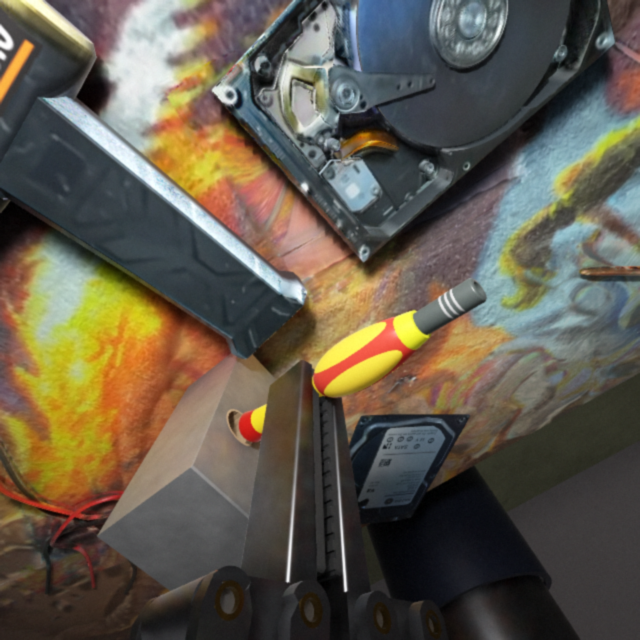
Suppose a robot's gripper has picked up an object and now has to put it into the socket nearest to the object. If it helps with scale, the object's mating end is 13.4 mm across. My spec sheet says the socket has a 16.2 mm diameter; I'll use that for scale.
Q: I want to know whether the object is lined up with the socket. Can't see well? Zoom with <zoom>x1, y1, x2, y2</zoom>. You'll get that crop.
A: <zoom>200, 390, 300, 490</zoom>
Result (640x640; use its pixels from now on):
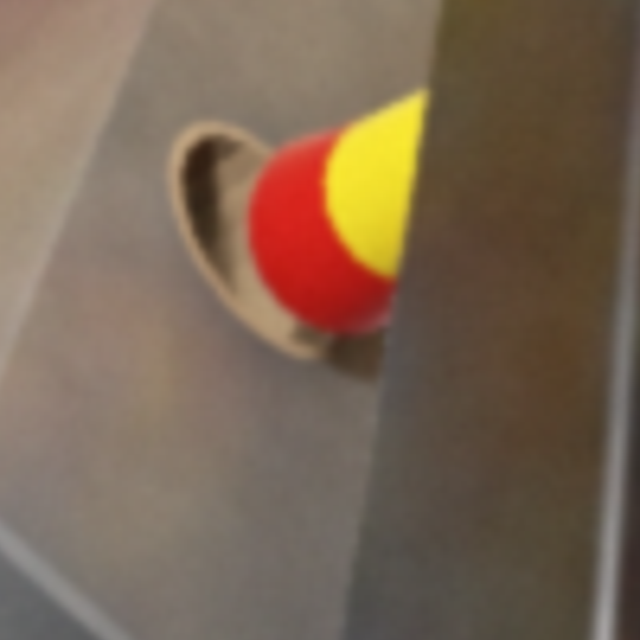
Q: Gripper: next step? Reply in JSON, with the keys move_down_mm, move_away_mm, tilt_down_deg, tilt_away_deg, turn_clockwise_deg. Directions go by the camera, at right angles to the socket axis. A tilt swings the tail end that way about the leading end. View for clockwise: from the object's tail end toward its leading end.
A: {"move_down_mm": -2.5, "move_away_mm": 2.4, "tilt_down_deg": -3, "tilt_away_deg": 26, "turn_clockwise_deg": 0}
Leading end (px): (322, 241)
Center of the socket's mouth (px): (265, 237)
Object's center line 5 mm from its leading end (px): (363, 217)
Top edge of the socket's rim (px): (198, 138)
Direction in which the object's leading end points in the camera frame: [-0.64, 0.49, 0.59]
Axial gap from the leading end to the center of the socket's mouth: 4.5 mm
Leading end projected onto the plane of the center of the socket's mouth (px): (272, 279)
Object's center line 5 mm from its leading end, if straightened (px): (379, 200)
